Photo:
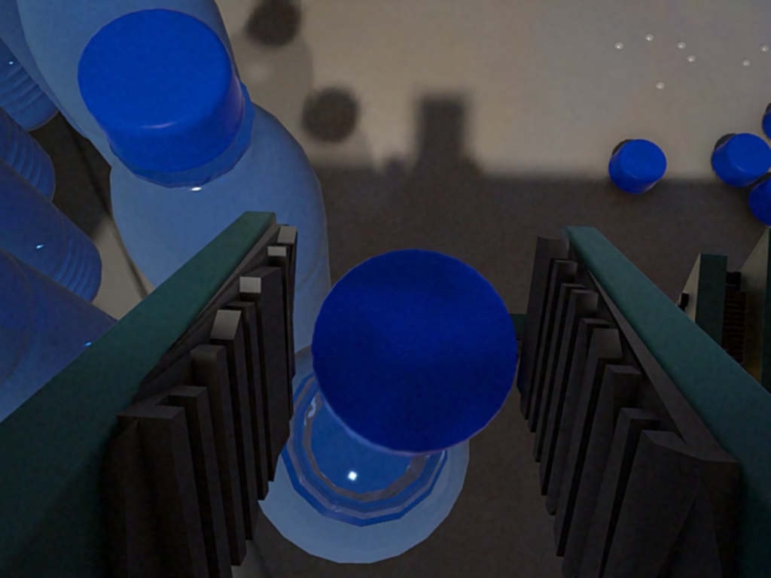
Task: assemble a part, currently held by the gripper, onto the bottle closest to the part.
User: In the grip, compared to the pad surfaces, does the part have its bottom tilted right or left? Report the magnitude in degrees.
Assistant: Left, 4 degrees
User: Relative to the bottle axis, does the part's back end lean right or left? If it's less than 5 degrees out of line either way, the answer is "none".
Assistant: none
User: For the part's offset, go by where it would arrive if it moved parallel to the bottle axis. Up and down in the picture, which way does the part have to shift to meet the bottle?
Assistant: Down
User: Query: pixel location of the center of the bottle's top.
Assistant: (369, 431)
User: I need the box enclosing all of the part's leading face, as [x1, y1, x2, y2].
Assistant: [314, 272, 499, 456]
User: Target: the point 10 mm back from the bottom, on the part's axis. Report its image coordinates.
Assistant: (413, 348)
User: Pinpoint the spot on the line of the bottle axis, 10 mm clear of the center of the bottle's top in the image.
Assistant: (372, 427)
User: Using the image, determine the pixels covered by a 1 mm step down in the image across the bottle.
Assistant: 6.4
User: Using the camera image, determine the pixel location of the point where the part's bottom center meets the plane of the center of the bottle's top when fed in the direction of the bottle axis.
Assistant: (404, 365)
